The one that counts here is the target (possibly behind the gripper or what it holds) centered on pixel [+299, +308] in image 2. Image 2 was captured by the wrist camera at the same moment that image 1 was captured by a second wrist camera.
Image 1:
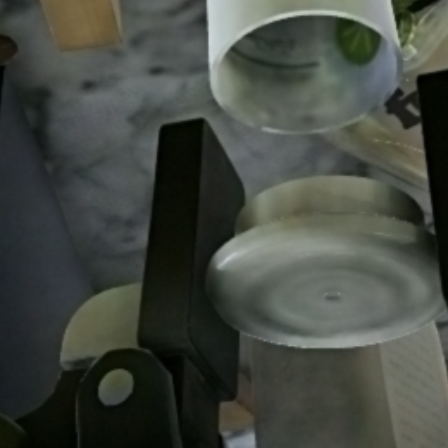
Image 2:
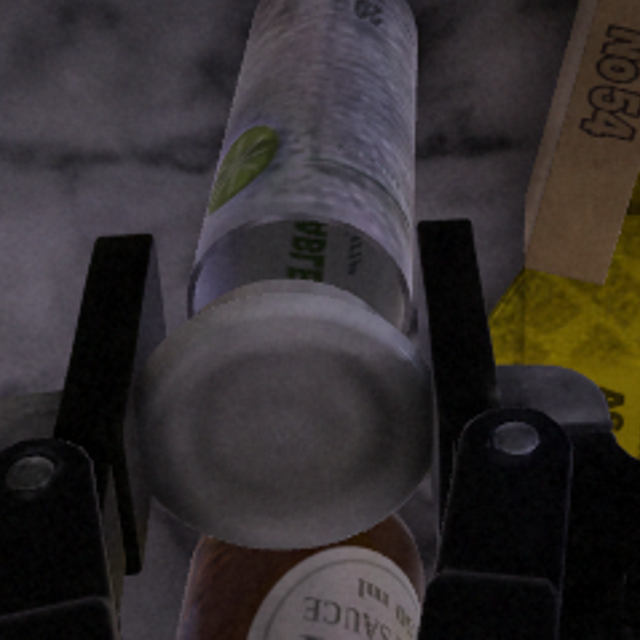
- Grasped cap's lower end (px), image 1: (330, 227)
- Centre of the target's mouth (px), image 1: (307, 76)
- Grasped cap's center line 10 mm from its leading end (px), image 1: (332, 290)
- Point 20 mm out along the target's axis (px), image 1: (320, 185)
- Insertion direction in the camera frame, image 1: [-0.10, -0.76, 0.64]
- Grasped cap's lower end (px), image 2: (286, 375)
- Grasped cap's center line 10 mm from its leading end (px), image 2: (285, 431)
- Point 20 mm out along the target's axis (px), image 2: (286, 405)
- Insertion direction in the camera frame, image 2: [-0.02, -0.45, 0.89]
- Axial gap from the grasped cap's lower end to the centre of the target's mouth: 22.9 mm
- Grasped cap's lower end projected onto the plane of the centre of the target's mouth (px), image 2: (301, 264)
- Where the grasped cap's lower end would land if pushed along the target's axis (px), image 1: (314, 103)
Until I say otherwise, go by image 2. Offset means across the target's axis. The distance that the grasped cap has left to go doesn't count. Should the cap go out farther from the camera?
Yes
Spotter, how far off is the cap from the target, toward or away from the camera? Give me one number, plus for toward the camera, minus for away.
+6.9 mm
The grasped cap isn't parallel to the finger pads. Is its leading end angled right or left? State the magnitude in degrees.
0°
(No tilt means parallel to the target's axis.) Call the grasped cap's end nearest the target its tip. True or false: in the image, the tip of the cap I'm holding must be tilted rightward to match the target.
True
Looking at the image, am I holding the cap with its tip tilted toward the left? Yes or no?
Yes
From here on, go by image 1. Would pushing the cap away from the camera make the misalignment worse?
Yes
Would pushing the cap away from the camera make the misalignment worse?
Yes
